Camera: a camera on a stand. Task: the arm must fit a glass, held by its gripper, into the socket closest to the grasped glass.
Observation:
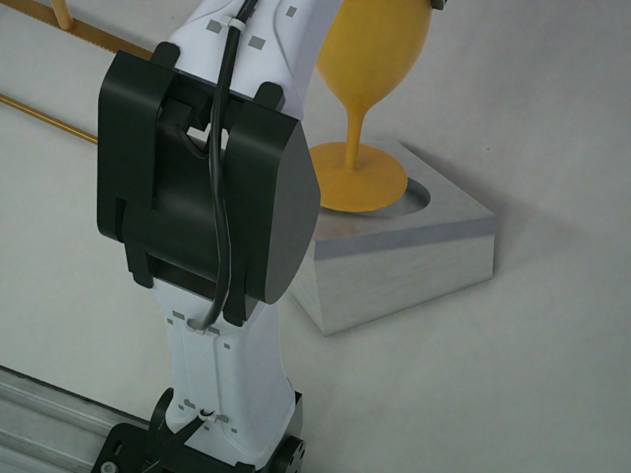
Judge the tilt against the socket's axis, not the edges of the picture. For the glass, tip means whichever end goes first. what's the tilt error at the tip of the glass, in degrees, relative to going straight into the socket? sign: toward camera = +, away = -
-13°

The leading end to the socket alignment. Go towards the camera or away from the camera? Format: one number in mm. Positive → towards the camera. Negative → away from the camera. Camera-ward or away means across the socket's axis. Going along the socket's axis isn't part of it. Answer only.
-6

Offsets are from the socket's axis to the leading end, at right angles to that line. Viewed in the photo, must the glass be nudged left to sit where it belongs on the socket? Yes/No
No

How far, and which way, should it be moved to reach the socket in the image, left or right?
15 mm right
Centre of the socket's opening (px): (371, 191)
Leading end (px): (349, 177)
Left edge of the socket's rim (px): (311, 185)
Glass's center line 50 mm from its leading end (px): (355, 114)
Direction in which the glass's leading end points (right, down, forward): [-0.07, 0.79, 0.61]
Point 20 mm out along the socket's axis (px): (374, 163)
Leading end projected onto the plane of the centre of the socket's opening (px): (347, 192)
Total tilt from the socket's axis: 13°
